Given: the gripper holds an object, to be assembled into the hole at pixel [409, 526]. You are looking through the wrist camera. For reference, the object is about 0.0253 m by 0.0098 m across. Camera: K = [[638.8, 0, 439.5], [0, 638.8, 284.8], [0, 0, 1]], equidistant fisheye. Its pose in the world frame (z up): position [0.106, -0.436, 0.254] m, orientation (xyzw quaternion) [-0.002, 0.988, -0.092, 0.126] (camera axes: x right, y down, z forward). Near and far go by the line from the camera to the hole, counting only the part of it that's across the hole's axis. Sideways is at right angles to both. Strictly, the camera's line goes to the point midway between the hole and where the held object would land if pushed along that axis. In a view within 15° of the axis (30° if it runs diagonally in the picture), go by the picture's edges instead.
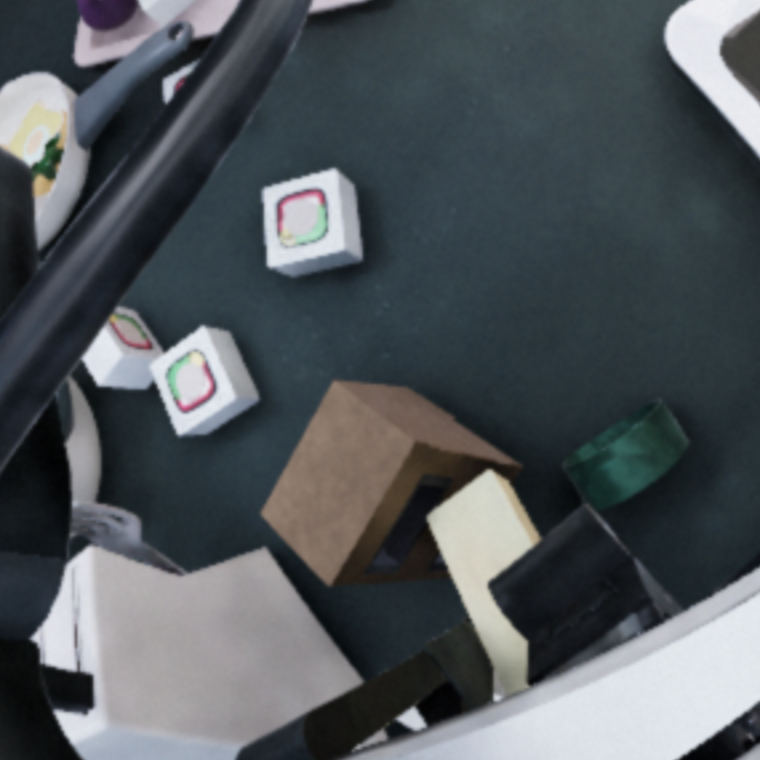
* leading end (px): [466, 497]
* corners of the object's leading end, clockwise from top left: [425, 515], [490, 467], [506, 478], [443, 524]
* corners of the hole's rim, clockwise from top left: [420, 484], [445, 487], [399, 564], [371, 565]
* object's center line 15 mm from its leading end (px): [485, 535]
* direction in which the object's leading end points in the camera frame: [-0.34, -0.54, 0.77]
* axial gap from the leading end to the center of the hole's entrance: 7.8 mm
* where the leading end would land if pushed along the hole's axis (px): [447, 483]
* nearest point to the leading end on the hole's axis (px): [427, 541]
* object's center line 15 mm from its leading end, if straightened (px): [503, 524]

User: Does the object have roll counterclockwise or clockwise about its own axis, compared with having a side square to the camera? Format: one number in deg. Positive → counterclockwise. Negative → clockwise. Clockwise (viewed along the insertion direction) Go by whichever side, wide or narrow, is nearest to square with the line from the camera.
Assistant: +20

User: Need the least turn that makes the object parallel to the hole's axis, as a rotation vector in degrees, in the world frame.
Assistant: [-1, -16, 18]

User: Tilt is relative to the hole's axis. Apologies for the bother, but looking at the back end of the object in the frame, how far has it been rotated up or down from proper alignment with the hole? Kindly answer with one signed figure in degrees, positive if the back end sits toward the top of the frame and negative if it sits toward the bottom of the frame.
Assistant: -23°

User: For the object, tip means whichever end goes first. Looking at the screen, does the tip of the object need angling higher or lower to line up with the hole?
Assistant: Lower

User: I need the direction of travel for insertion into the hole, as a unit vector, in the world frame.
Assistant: [0.82, -0.45, -0.35]

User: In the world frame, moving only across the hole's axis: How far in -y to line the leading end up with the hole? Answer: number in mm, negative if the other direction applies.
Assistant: -13.2

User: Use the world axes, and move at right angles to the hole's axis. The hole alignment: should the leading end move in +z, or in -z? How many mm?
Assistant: 6.4 mm +z

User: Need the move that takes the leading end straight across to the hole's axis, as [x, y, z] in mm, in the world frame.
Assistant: [9.9, 13.2, 6.4]

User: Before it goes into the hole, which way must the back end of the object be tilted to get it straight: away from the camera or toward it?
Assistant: The back end must be tilted 8° away from the camera.

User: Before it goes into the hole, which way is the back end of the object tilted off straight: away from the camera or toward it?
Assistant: The back end is tilted 8° toward the camera.
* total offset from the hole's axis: 17.8 mm
